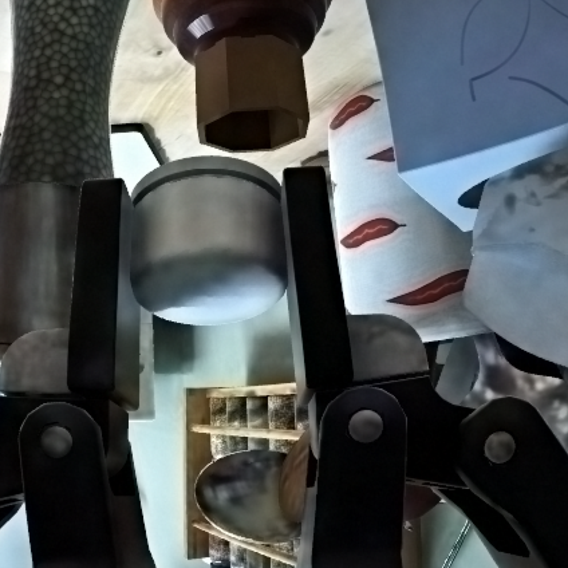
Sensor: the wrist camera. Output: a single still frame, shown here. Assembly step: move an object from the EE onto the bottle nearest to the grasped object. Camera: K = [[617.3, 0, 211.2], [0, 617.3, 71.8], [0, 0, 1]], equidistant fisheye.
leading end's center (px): [207, 206]
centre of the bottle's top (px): [253, 131]
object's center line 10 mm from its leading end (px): [208, 249]
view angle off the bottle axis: 66 degrees
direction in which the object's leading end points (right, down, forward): [-0.03, -0.65, 0.76]
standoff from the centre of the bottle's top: 16.8 mm
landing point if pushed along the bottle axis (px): [204, 126]

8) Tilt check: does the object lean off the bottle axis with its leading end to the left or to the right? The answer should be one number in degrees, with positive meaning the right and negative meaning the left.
-1

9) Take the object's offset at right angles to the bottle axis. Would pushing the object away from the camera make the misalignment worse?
No

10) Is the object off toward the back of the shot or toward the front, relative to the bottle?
Toward the front

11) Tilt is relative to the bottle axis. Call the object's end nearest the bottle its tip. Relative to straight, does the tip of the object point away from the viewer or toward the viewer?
away
